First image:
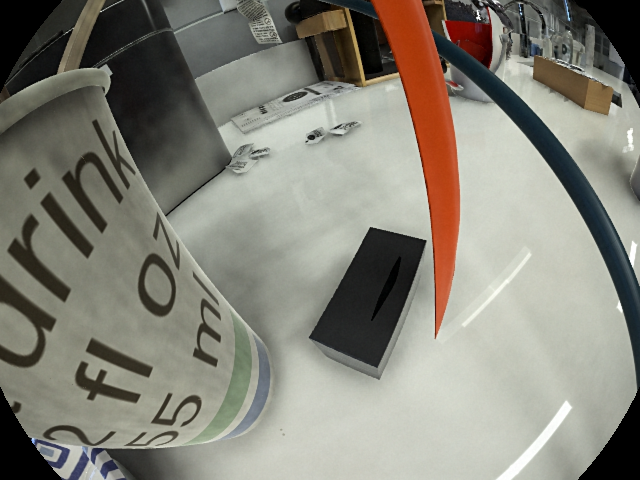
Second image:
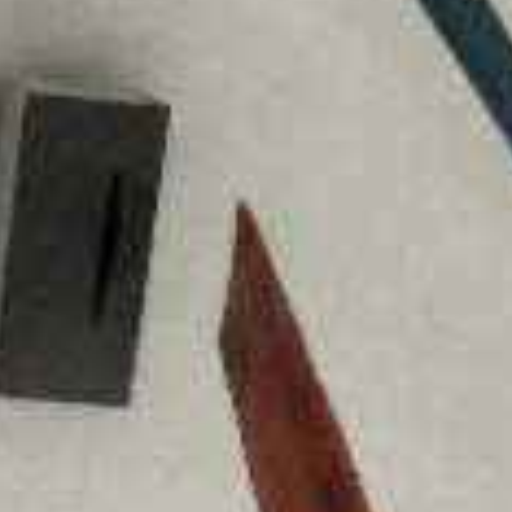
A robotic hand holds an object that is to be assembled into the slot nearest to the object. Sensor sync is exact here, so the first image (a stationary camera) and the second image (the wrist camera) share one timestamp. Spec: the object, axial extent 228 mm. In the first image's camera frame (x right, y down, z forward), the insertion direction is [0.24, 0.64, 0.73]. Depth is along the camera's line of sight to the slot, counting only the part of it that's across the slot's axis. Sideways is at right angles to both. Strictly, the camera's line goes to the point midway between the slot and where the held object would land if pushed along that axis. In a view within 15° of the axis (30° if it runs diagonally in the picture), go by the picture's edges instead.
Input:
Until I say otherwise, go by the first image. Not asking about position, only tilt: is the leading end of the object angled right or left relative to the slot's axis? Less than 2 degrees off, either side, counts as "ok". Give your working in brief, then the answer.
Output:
Leading end at [446, 302]
50 mm back along its center line: [442, 156]
If it were straight, that would be at [492, 161]
The difference has a component of 49.7 px left
At about 5.76 px/mm, that's 49.7 / 5.76 = 8.6 mm
Its tail end leans asin(8.6 / 50) = 10° that way, so its leading end points right
Answer: Right

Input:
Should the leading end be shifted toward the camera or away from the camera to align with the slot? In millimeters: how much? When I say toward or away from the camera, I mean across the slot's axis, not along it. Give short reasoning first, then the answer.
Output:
The first image: leading end at [446, 302], slot at [388, 286]
The second image: leading end at [230, 270], slot at [108, 250]
Let g be the gap along the axis, d the offset away from the first image's camera, and s the offset to the right in the first image
s ≈ 20.3 mm
In the first image it looks -5.8 mm out along the axis: 0.49 g + 0.85 d - 0.21 s = -5.8
In the second image it looks 16.8 mm out along the axis: 0.25 g - 0.69 d + 0.68 s = 16.8
Solving: g = 2.7 mm, d = -3.4 mm
Answer: Away, 3.4 mm

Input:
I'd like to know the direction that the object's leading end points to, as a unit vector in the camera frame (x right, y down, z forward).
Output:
[0.38, 0.67, 0.64]

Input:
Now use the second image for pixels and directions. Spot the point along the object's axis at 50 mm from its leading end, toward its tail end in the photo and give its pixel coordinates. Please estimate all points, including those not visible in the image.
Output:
[249, 331]

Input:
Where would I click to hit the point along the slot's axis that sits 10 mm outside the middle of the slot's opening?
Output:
[118, 261]

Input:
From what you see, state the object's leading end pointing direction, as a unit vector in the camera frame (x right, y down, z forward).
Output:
[0.06, -0.27, 0.96]

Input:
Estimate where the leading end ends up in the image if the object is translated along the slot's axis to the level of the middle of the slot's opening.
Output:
[226, 267]

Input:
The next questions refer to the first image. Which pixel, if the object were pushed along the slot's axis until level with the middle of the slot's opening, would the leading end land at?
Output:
[444, 306]

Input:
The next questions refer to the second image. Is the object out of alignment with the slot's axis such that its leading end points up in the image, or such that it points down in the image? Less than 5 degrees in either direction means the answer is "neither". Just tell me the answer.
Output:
neither
